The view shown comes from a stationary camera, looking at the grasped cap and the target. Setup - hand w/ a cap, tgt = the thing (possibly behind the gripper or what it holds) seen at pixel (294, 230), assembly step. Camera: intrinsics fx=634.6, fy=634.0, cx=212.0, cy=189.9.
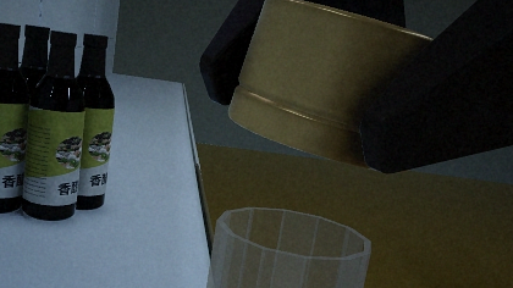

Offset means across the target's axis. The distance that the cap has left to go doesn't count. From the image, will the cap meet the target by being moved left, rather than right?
Yes
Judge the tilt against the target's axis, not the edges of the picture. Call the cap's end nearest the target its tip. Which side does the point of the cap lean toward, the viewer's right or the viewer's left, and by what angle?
The viewer's left, 7°
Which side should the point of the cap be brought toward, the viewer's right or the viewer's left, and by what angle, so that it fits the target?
The viewer's right, 7°
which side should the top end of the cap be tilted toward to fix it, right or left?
left
